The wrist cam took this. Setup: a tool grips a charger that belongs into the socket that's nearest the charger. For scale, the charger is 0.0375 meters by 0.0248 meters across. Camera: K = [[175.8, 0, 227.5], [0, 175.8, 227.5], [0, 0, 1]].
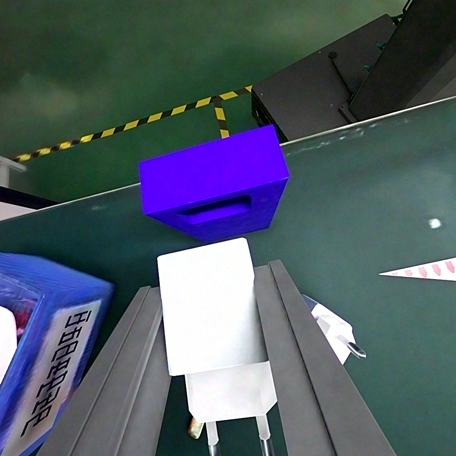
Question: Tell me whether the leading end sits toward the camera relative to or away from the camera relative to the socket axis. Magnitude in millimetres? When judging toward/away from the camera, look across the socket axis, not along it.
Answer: toward, 8.7 mm
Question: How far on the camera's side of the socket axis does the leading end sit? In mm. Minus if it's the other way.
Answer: 8.7
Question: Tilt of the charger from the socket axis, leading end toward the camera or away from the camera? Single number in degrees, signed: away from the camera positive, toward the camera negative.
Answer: 0
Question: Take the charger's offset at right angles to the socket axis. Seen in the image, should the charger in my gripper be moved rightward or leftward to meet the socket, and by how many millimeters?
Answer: Rightward, 8.3 mm
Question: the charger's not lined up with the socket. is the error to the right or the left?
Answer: to the left
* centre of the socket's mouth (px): [216, 211]
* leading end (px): [206, 249]
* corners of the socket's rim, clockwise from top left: [172, 213], [250, 193], [251, 210], [191, 224]
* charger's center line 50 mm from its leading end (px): [227, 373]
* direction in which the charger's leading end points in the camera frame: [-0.19, -0.95, 0.24]
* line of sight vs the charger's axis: 82 degrees
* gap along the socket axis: 20.4 mm
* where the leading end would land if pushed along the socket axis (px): [199, 208]
